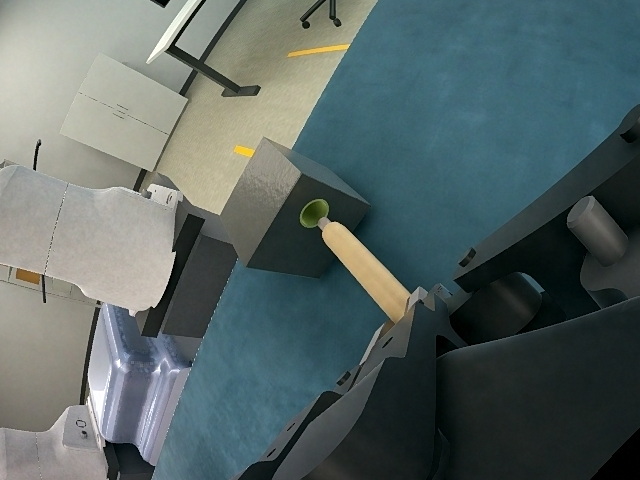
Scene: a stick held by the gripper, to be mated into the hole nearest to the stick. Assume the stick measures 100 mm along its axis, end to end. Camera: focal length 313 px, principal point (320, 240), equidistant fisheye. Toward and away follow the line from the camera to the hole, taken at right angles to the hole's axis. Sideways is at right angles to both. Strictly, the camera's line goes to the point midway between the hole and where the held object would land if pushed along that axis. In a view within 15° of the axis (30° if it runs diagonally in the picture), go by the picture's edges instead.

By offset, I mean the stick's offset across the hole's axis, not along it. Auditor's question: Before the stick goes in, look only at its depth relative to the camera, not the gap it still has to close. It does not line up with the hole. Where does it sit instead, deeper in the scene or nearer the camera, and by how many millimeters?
Nearer the camera, 2.4 mm

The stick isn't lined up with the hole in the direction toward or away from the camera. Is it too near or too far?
Too near

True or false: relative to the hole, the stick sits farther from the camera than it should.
False

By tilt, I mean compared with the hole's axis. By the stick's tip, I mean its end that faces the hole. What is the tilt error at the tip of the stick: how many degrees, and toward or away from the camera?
4° toward the camera

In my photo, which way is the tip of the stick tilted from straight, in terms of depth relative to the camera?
Toward the camera

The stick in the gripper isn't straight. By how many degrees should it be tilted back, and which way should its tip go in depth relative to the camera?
4°, tip away from the camera
